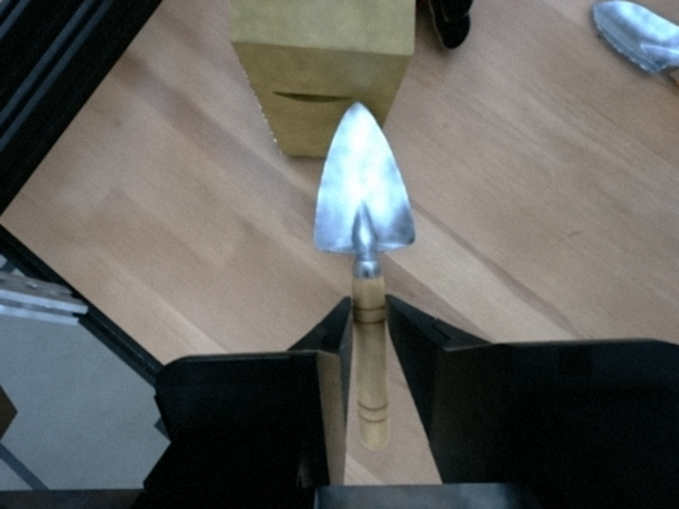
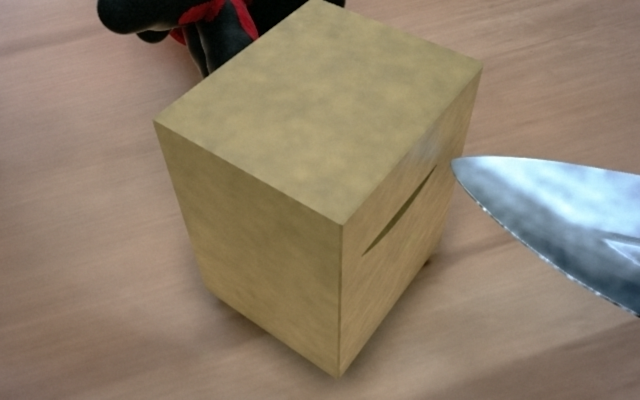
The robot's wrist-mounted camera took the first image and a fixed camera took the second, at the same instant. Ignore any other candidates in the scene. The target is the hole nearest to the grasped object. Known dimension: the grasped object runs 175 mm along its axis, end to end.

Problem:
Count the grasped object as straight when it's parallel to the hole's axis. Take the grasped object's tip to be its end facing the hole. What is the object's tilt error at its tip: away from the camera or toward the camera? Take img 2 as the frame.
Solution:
The tip is off by 7° toward the camera.
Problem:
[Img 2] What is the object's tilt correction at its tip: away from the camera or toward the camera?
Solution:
The tip needs 7° away from the camera.
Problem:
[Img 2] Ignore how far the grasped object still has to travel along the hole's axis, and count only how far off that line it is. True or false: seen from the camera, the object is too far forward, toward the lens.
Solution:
False
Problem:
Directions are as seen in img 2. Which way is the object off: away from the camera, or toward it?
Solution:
away
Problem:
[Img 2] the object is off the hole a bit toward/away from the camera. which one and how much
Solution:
away, 11.2 mm
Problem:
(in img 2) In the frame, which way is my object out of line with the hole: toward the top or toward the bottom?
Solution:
top
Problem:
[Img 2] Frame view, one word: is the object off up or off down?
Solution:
up
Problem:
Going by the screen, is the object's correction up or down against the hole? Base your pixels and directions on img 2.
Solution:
The correction is down on the screen.
